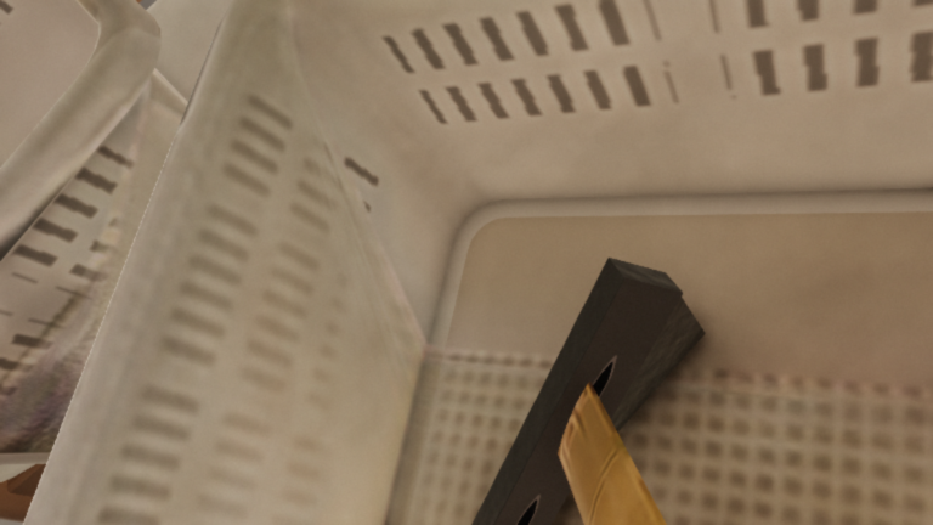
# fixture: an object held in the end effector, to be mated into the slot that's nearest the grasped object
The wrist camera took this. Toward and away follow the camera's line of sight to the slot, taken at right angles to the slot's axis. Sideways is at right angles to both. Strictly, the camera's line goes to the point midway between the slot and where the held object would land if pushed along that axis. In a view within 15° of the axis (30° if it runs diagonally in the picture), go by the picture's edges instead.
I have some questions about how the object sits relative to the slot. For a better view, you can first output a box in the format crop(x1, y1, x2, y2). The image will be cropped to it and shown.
crop(390, 195, 720, 525)
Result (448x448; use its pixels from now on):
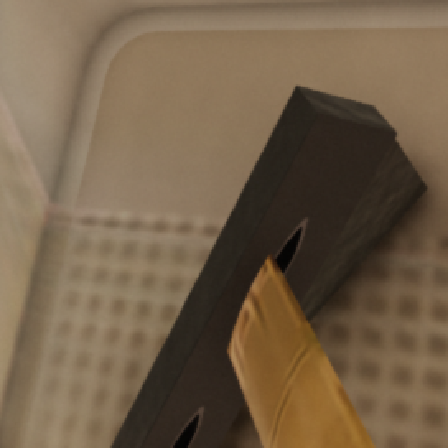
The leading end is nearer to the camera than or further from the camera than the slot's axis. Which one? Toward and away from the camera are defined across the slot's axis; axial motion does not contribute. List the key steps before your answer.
Leading end at (248, 303), slot at (277, 270)
Gap along the axis ≈ 21.5 mm
Pushed straight in, it lands at (225, 255)
Its miss has a component of 37.2 px nearer to the camera
Scale that way ≈ 2.43 px/mm
Offset = 37.2 / 2.43 = 15.3 mm
=> nearer
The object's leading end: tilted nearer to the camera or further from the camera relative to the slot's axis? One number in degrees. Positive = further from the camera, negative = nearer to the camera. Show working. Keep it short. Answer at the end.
If it were straight, the object would be seen about 46° from end-on
It's seen about 33° from end-on
Its back end leans 46 - 33 = 13° nearer to the camera, so its leading end points further from the camera
=> 13
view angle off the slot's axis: 45°
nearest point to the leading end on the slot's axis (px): (303, 317)
